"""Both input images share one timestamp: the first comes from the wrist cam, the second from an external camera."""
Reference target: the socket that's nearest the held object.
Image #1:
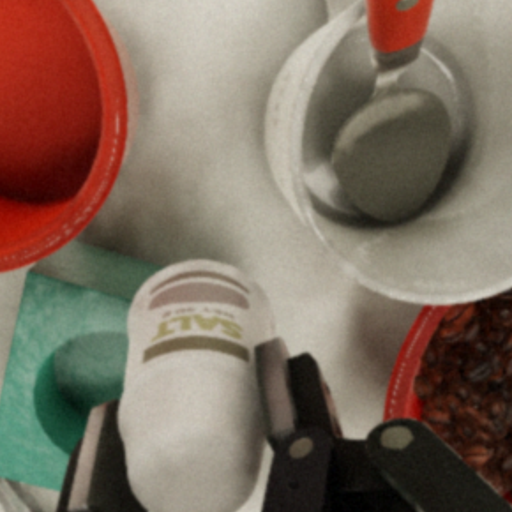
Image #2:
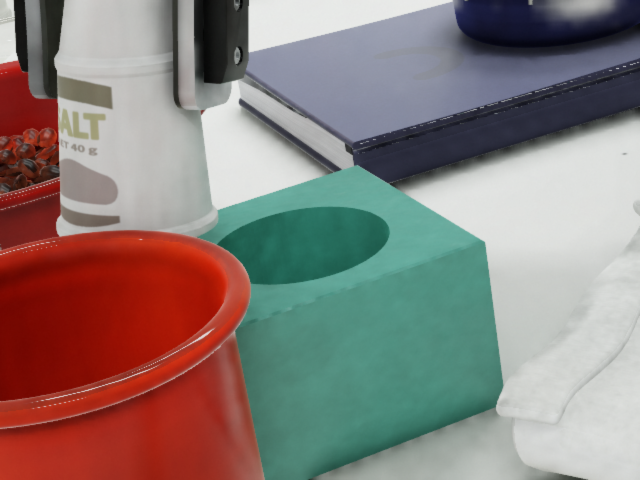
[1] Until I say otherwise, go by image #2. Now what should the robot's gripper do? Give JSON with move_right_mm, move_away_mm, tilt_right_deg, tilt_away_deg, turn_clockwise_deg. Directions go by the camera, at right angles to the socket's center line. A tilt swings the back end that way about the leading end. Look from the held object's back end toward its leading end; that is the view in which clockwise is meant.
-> {"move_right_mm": 43.8, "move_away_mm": -9.2, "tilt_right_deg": -8, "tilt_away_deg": -6, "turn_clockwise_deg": 0}
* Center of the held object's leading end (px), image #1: [202, 326]
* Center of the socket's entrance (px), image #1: [110, 401]
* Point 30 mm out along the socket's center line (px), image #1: [92, 445]
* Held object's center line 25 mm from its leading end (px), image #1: [199, 369]
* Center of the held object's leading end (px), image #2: [138, 225]
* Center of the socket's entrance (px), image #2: [299, 243]
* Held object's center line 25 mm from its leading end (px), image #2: [131, 139]
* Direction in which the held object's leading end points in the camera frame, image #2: [0.04, 0.96, 0.29]
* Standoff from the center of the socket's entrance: 11 mm
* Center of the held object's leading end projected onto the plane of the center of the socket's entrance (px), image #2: [146, 261]
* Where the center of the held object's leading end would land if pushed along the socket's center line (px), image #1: [203, 315]
